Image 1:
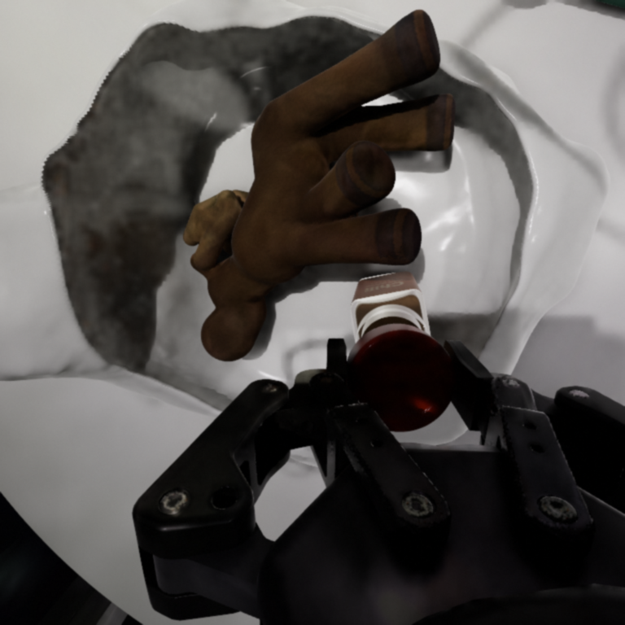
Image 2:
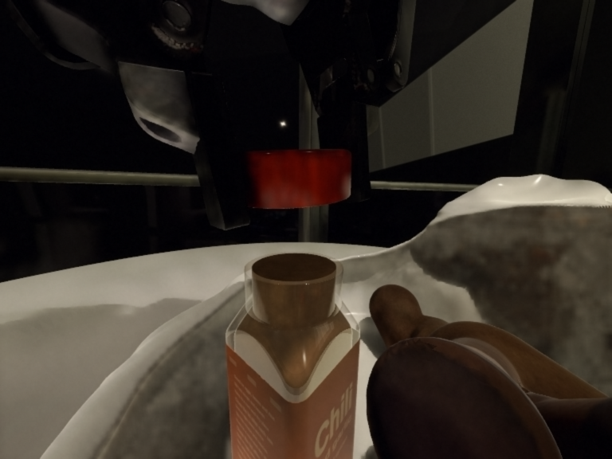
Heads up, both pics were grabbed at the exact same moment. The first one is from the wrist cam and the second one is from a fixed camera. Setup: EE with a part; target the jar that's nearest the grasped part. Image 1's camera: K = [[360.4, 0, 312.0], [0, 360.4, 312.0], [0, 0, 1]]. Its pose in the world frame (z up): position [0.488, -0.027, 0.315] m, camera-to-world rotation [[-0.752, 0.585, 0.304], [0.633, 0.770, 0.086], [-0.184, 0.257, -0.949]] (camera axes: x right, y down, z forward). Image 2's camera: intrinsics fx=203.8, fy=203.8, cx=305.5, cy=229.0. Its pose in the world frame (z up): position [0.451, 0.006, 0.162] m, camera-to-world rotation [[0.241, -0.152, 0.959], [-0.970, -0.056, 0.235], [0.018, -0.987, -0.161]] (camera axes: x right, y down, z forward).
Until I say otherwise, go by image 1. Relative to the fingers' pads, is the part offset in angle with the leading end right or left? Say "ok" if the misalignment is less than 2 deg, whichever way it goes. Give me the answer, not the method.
ok
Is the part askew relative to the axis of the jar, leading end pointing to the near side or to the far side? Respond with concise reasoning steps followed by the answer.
Leading end at [395, 371]
10 mm back along its center line: [399, 379]
If it were straight, that would be at [395, 381]
The difference has a component of 2.2 px to the near side
At about 2.19 px/mm, that's 2.2 / 2.19 = 1.0 mm
Its tail end leans asin(1.0 / 10) = 6° that way, so its leading end points to the far side
Final answer: Far side
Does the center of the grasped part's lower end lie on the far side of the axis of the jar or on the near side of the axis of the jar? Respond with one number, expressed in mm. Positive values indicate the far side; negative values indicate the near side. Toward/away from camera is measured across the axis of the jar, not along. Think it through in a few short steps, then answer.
Image 1: leading end at [395, 371], jar at [392, 346]
Image 2: leading end at [291, 194], jar at [294, 264]
Let g be the gap along the axis, d the offset away from image 1's camera, and s the offset to the right in image 1
s ≈ 0.3 mm
In image 1 it looks 11.2 mm out along the axis: 0.35 g + 0.94 d = 11.2
In image 2 it looks 25.8 mm out along the axis: 0.95 g + 0.25 d - 0.21 s = 25.8
Solving: g = 26.7 mm, d = 2.0 mm
Final answer: 2.0
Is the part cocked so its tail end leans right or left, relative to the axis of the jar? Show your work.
Leading end at [395, 371]
10 mm back along its center line: [399, 379]
If it were straight, that would be at [395, 381]
The difference has a component of 3.8 px right
At about 2.44 px/mm, that's 3.8 / 2.44 = 1.6 mm
Its tail end leans asin(1.6 / 10) = 9° that way, so its leading end points left
Final answer: Right
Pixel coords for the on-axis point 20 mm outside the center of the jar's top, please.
[393, 361]
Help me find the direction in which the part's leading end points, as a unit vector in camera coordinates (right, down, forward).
[0.04, -0.15, 0.99]
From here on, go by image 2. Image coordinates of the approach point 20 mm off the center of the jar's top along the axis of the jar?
[295, 213]
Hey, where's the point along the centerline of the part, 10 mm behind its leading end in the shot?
[289, 167]
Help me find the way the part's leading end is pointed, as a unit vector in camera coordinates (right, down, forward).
[0.03, 0.94, 0.34]
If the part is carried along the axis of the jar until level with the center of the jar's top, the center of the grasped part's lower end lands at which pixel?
[290, 262]
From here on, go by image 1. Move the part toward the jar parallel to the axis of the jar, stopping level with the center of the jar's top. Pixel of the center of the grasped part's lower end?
[393, 350]
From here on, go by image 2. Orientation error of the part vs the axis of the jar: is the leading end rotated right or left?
Right
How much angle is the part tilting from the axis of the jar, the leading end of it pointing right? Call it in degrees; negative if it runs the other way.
3
